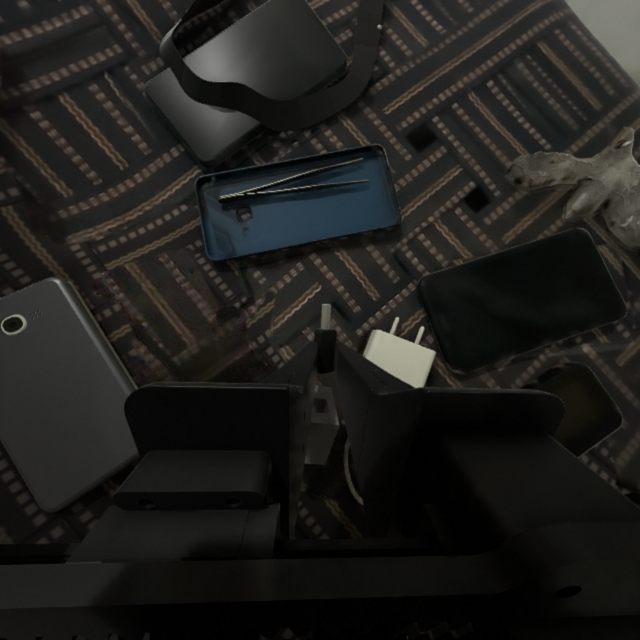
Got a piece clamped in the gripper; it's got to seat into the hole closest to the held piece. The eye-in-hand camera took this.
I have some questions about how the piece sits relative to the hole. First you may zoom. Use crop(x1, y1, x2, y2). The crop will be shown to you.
crop(260, 310, 420, 470)
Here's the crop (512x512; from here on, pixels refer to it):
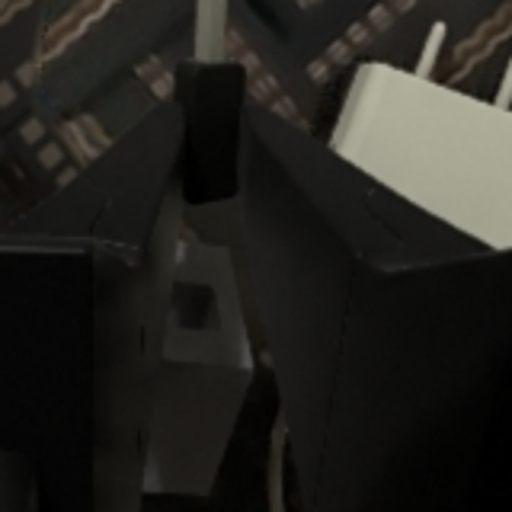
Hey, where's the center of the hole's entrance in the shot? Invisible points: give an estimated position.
[178, 303]
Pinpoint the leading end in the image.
[204, 196]
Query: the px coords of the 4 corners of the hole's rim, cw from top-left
[136, 276], [214, 285], [222, 332], [137, 323]
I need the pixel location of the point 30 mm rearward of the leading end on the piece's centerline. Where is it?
[212, 24]
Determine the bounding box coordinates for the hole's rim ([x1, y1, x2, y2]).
[136, 276, 222, 332]
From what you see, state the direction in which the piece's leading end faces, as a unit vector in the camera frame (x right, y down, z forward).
[-0.04, 0.99, 0.15]
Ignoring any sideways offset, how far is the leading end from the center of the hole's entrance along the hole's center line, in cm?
1.68 cm
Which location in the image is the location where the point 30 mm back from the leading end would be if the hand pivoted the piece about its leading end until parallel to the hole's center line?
[250, 39]
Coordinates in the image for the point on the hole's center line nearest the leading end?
[201, 224]
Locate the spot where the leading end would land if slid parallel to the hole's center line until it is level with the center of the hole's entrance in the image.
[182, 271]
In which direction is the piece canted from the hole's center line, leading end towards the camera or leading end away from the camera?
Towards
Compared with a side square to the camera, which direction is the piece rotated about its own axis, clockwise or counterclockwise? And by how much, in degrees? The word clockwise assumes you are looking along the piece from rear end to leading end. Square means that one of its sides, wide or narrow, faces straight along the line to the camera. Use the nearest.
Counterclockwise, 33°
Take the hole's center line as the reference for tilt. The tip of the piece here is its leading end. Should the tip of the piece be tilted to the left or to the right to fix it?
The tip should be tilted to the left.
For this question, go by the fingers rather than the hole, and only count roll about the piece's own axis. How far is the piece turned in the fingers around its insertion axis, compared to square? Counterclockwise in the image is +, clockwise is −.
28°
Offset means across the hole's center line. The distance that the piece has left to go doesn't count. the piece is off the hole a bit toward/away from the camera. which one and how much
away, 7.7 mm
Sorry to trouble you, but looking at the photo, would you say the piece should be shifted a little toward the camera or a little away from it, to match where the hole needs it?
toward
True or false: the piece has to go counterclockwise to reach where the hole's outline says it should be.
False.
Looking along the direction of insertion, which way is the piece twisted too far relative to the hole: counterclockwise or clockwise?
counterclockwise
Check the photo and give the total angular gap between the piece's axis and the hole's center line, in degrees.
17°
